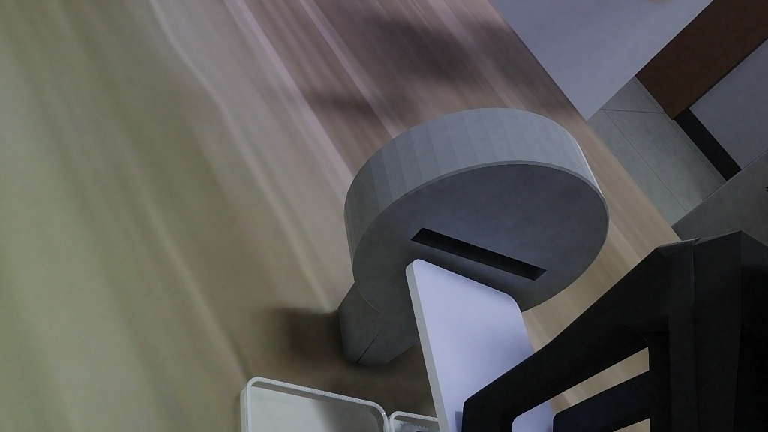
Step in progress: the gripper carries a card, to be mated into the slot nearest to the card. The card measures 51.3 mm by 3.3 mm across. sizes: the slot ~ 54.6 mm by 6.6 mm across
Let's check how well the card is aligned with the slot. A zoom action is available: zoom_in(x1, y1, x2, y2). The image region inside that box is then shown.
zoom_in(300, 132, 600, 432)
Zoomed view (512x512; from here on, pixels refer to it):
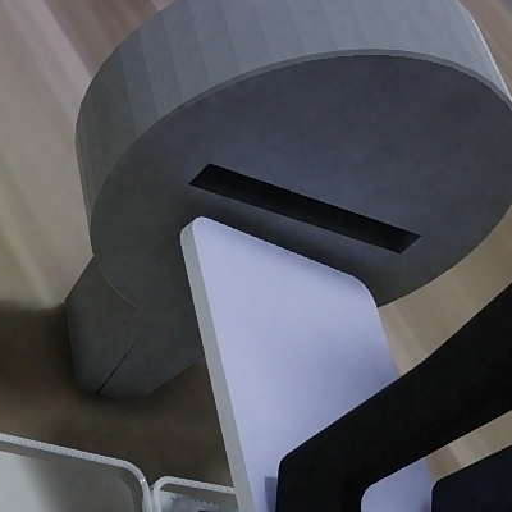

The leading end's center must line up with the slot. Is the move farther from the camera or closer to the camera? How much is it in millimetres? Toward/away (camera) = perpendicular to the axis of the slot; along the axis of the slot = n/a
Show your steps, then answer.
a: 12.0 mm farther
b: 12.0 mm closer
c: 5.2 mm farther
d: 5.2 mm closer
Leading end at (277, 253), slot at (310, 211)
Gap along the axis ≈ 3.6 mm
Pushed straight in, it lands at (273, 238)
Its miss has a component of 15.6 px farther from the camera
Scale that way ≈ 3.0 px/mm
Offset = 15.6 / 3.0 = 5.2 mm
Answer: d

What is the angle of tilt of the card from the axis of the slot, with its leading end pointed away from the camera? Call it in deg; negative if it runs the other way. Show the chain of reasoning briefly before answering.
If it were straight, the card would be seen about 56° from end-on
It's seen about 58° from end-on
Its back end leans 58 - 56 = 2° farther from the camera, so its leading end points closer to the camera
Answer: -2

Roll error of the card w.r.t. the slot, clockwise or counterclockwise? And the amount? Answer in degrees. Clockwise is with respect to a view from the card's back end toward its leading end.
clockwise, 6°
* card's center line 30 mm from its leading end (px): (315, 390)
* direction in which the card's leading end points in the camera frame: [-0.16, -0.77, 0.62]
